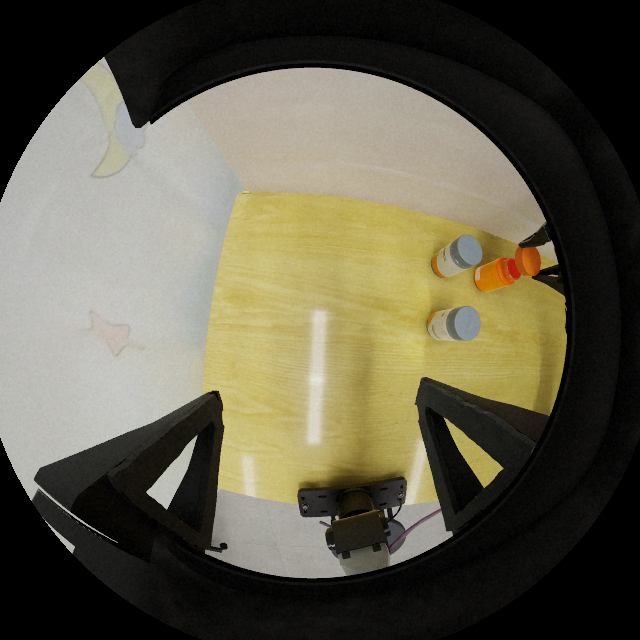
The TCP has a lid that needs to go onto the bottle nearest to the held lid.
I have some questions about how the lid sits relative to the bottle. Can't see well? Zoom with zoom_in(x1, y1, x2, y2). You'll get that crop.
zoom_in(450, 220, 550, 320)
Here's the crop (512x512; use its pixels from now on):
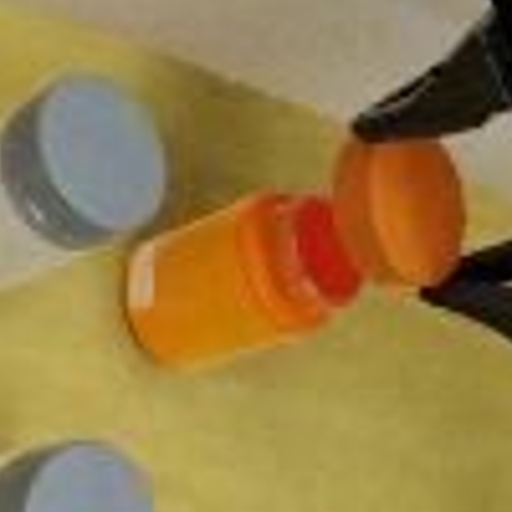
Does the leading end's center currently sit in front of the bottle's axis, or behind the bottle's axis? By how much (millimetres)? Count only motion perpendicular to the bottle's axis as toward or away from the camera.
Unclear from this view: somewhere between 9.0 mm in front and 4.0 mm behind. A closer look or another angle would help.
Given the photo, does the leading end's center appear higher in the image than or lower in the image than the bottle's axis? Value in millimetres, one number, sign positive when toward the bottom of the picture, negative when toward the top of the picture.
-6.4
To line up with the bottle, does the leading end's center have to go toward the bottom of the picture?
yes
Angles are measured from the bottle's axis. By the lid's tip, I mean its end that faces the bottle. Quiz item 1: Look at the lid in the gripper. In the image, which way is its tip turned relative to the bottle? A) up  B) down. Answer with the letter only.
A
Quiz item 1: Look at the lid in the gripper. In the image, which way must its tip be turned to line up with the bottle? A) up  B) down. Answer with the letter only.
B
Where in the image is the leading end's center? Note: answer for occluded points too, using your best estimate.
[381, 207]
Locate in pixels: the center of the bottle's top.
[329, 248]
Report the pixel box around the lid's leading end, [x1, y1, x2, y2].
[331, 127, 428, 287]
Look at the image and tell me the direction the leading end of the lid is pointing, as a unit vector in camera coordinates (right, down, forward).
[0.03, -0.13, 0.99]
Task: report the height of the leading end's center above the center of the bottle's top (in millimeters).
32.0
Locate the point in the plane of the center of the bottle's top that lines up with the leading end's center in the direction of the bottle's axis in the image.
[317, 232]
